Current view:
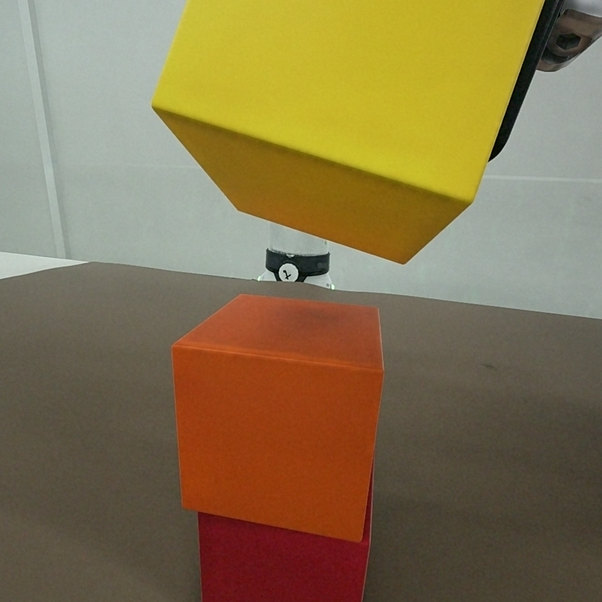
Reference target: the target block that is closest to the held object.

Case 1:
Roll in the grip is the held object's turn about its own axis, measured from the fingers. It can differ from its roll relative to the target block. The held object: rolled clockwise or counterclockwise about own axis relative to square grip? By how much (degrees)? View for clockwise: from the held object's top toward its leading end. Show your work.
Across its leading end, its midline runs from [205, 174] to [428, 246]
Square in the fingers, that would run from [201, 170] to [424, 248]
So it's rolled about 6° clockwise
Answer: 6 degrees clockwise

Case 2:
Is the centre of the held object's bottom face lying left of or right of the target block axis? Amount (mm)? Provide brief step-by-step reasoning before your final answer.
Leading end at [313, 209], target block at [293, 321]
Gap along the axis ≈ 31.8 mm
Pushed straight on, it lands at [304, 351]
Its miss has a component of 12.3 px right
Scale that way ≈ 3.86 px/mm
Offset = 12.3 / 3.86 = 3.2 mm
Answer: 3.2 mm right

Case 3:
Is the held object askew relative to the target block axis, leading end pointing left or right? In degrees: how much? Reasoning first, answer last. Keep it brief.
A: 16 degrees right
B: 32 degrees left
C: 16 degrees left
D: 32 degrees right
Leading end at [313, 209]
30 mm back along its center line: [361, 71]
If it were straight, that would be at [323, 36]
The difference has a component of 43.8 px right
At about 5.19 px/mm, that's 43.8 / 5.19 = 8.4 mm
Its top leans asin(8.4 / 30) = 16° that way, so its leading end points left
Answer: C

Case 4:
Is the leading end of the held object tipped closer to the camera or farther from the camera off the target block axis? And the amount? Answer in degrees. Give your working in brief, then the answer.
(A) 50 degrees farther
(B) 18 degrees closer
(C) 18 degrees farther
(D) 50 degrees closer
If it were straight, the held object would be seen about 88° from end-on
It's seen about 106° from end-on
Its top leans 106 - 88 = 18° farther from the camera, so its leading end points closer to the camera
Answer: B

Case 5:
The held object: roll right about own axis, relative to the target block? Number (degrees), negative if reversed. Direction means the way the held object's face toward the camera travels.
1

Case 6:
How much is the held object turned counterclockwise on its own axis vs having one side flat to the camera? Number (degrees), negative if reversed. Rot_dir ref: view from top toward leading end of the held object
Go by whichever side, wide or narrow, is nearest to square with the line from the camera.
-10

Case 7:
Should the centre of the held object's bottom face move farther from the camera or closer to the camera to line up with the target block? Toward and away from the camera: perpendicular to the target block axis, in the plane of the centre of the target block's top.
farther

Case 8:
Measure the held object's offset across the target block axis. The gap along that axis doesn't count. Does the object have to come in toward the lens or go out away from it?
out

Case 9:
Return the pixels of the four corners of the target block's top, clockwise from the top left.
[168, 344], [239, 292], [379, 306], [386, 371]

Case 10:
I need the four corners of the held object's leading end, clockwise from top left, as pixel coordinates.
[146, 105], [474, 205], [405, 266], [236, 211]
